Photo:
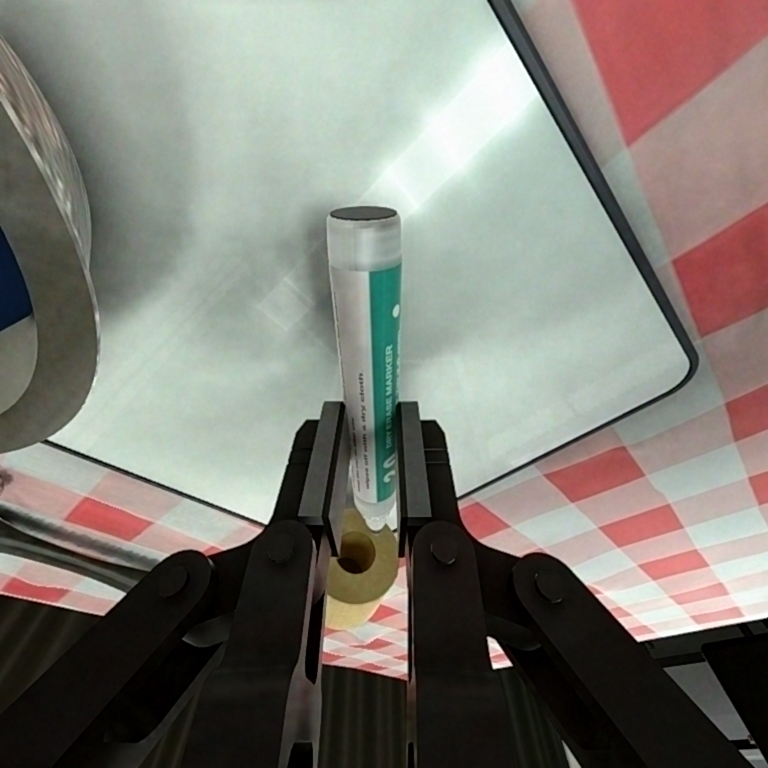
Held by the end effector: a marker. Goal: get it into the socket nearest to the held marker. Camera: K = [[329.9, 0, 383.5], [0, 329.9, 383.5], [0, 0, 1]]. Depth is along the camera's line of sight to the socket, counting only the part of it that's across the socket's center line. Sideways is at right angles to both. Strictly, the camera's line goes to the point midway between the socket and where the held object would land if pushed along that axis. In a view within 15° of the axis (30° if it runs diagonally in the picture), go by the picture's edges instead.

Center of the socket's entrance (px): (355, 551)
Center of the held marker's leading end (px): (376, 533)
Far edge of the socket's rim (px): (364, 533)
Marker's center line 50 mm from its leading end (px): (373, 458)
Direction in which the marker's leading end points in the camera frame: [0.01, 0.80, 0.61]
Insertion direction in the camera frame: [-0.23, 0.75, 0.62]
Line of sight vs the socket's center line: 25°
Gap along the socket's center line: 9.9 mm
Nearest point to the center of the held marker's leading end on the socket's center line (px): (359, 541)
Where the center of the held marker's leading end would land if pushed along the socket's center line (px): (371, 543)
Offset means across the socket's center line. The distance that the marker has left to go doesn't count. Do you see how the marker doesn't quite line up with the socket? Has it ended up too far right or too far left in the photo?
It's ended up too far right.
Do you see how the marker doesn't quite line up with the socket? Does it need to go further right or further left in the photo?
It needs to go further left.
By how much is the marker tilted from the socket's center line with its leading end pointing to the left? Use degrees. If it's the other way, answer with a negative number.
-14
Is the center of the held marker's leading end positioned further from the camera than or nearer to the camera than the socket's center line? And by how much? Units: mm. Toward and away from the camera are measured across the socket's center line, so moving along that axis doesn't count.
Further, 6.5 mm
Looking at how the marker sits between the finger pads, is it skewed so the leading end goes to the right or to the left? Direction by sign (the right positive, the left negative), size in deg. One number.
0
